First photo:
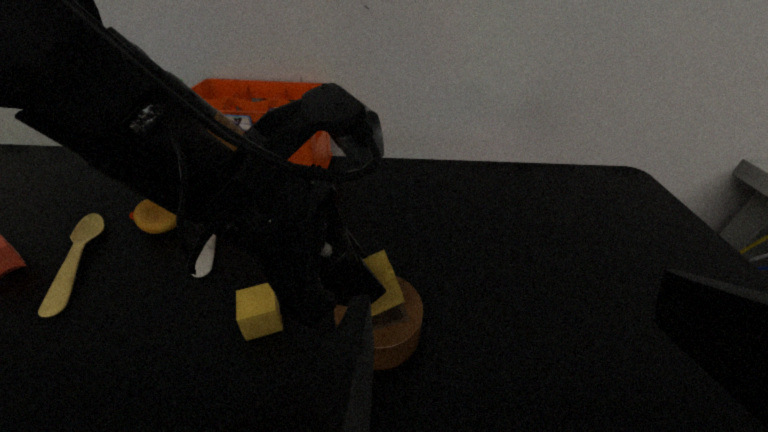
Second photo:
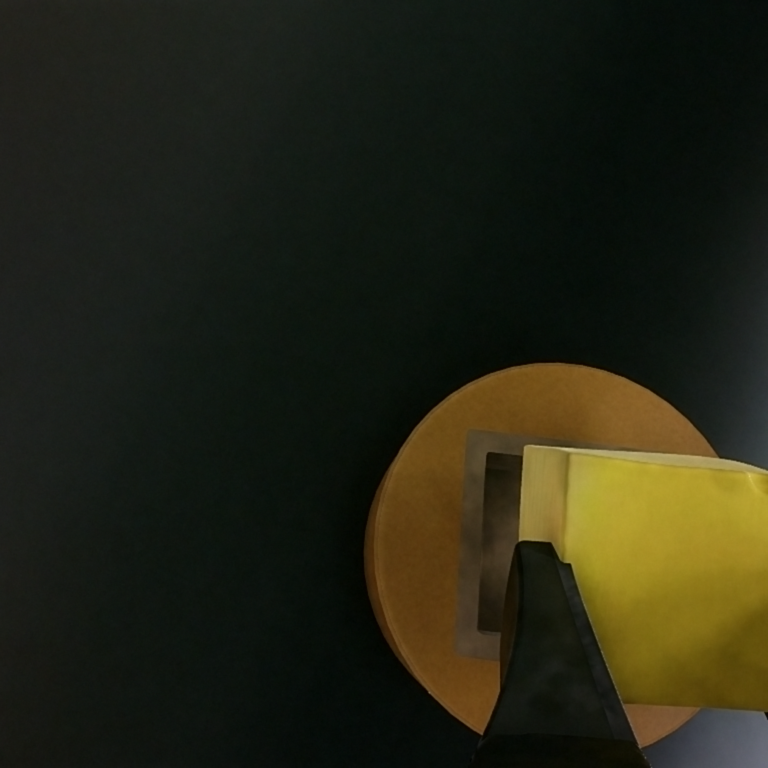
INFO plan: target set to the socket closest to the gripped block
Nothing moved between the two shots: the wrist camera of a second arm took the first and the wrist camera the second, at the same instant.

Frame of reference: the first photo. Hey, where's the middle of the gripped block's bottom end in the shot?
[380, 295]
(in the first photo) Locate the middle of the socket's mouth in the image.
[378, 306]
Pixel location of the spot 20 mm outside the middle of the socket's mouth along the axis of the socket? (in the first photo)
[378, 292]
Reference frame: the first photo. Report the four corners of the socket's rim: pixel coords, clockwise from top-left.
[353, 295], [391, 286], [404, 317], [364, 328]
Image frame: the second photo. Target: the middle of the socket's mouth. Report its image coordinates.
[567, 548]
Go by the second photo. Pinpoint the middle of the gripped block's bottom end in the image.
[609, 542]
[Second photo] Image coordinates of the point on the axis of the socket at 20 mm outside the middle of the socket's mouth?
[602, 544]
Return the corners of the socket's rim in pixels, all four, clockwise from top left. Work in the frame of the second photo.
[485, 452], [651, 467], [653, 649], [477, 635]
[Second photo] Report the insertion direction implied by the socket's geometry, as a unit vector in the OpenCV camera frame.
[-0.08, 0.25, 0.96]
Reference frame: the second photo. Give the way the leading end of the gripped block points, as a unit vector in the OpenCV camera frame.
[0.01, 0.03, 1.00]
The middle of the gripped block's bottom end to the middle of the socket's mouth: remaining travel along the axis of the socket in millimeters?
18 mm
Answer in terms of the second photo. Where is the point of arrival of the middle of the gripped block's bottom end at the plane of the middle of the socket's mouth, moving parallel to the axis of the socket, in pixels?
[578, 546]
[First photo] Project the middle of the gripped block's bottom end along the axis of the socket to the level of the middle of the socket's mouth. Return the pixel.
[380, 308]
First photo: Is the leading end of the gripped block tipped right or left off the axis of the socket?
Right
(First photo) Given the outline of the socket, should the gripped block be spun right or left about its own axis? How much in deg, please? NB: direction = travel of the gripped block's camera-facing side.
Left, 2 degrees
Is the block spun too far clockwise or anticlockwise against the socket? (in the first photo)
anticlockwise
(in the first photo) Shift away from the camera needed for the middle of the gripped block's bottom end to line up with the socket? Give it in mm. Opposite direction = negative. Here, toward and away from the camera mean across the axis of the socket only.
2
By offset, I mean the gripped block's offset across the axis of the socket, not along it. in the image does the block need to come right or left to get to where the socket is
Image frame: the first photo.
left
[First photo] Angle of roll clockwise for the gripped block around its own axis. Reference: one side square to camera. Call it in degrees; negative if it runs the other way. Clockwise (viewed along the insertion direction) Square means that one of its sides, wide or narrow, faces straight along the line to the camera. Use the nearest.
-2
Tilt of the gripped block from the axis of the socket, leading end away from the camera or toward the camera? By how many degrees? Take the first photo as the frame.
0 degrees
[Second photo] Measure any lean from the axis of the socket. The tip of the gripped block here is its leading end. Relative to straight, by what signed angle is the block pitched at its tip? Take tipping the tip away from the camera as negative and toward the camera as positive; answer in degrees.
-7°
